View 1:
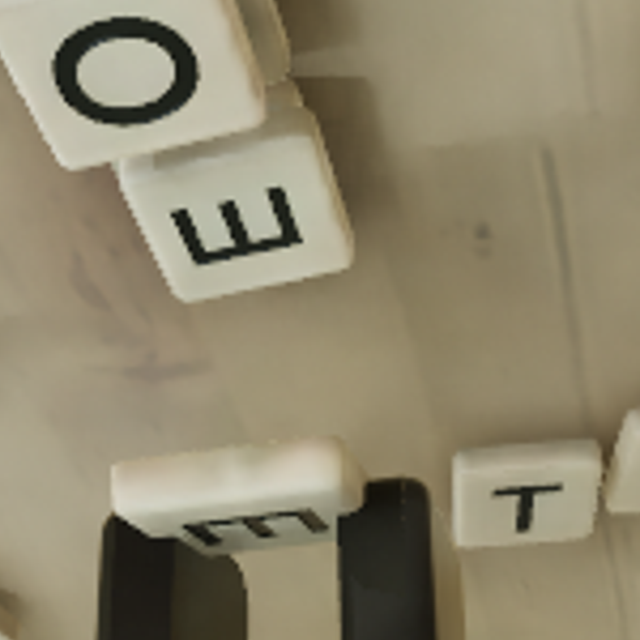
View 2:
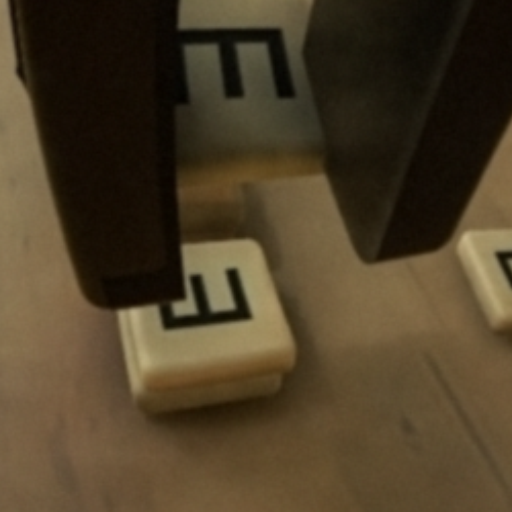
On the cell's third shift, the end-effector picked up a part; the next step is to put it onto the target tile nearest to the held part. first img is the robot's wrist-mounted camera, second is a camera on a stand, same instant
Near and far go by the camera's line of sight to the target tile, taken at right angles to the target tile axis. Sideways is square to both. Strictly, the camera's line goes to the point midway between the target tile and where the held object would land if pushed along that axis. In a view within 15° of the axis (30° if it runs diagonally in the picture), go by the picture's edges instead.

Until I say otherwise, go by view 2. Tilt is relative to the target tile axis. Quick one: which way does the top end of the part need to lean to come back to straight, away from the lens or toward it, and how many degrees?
Away from the lens, 18°

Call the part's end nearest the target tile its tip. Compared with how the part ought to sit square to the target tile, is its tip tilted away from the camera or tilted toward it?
Away from the camera
